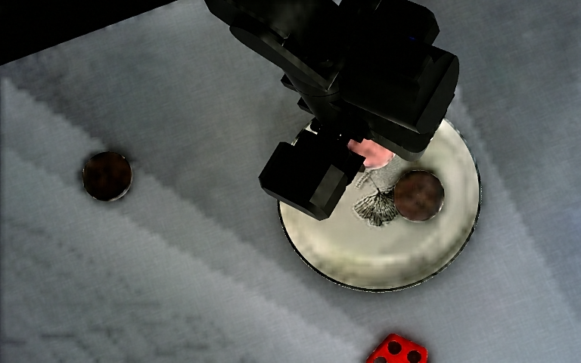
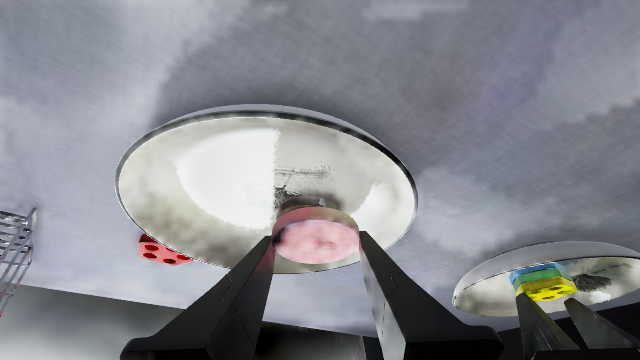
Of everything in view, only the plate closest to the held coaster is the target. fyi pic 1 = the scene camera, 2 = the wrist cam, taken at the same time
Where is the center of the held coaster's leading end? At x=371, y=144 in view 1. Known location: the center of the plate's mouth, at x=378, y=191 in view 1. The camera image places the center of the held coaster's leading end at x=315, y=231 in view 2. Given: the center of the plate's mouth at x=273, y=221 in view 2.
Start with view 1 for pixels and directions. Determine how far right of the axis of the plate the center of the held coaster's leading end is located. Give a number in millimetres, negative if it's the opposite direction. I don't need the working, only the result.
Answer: -5.2
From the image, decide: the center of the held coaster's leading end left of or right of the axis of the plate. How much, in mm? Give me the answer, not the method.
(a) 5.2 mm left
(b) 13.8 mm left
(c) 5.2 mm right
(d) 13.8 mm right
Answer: a
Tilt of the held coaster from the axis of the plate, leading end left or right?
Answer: Right
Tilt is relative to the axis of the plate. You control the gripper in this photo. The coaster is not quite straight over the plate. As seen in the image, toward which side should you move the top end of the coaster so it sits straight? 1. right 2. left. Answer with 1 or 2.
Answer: 1
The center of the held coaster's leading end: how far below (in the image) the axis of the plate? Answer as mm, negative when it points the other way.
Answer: -36.7
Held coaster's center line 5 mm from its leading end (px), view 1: x=370, y=142
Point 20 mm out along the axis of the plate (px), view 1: x=378, y=186
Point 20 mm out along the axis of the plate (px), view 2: x=270, y=251
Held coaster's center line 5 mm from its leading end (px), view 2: x=315, y=239
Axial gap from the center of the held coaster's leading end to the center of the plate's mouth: 21.1 mm
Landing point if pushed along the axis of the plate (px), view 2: x=315, y=198
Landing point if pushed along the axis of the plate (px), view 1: x=371, y=150
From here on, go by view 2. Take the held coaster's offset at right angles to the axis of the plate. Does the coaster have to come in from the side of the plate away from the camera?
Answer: No
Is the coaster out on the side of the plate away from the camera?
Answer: No
